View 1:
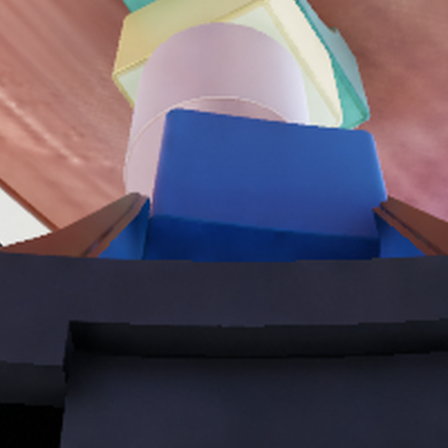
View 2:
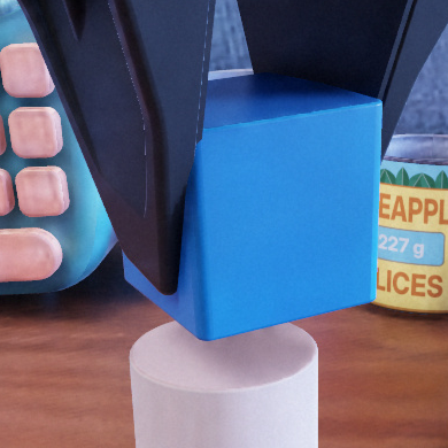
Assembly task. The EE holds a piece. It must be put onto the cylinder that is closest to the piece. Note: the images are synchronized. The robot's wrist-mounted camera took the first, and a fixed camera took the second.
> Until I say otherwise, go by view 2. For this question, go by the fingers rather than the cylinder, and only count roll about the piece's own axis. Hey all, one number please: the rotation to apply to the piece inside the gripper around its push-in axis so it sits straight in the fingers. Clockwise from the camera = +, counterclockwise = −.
-9°

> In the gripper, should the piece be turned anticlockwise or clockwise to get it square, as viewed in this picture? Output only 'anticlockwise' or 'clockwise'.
anticlockwise

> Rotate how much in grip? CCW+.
+9°

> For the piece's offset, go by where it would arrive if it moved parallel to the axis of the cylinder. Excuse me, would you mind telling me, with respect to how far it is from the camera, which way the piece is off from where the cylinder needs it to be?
Too far from the camera

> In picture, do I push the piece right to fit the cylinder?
No

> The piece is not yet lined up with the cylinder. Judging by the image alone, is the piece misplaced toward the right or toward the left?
Toward the right
